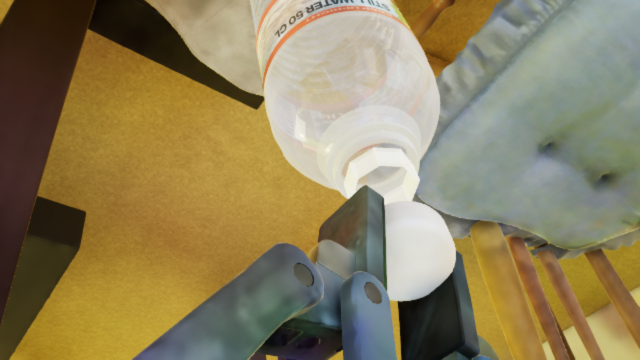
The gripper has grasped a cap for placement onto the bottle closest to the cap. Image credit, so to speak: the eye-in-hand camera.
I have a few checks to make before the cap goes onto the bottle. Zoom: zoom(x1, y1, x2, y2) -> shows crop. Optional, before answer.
zoom(300, 120, 500, 320)
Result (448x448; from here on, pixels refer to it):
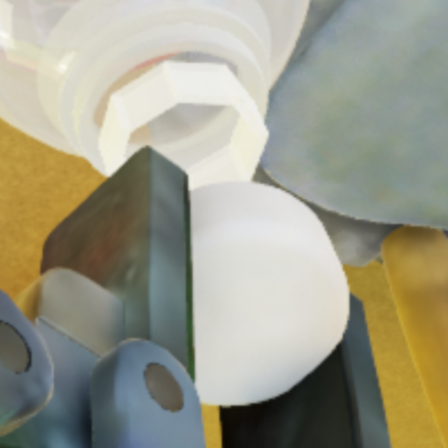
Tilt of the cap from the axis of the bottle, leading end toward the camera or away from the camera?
away
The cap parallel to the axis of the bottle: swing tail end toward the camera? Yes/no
no
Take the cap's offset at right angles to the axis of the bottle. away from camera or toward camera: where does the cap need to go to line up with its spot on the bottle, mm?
toward camera, 4.0 mm
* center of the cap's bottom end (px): [224, 274]
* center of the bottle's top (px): [188, 155]
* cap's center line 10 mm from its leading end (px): [240, 319]
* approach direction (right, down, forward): [-0.16, -0.65, 0.74]
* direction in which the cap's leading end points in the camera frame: [-0.07, -0.45, 0.89]
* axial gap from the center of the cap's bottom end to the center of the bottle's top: 18.8 mm
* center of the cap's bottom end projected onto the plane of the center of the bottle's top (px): [189, 176]
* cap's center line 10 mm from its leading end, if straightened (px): [246, 333]
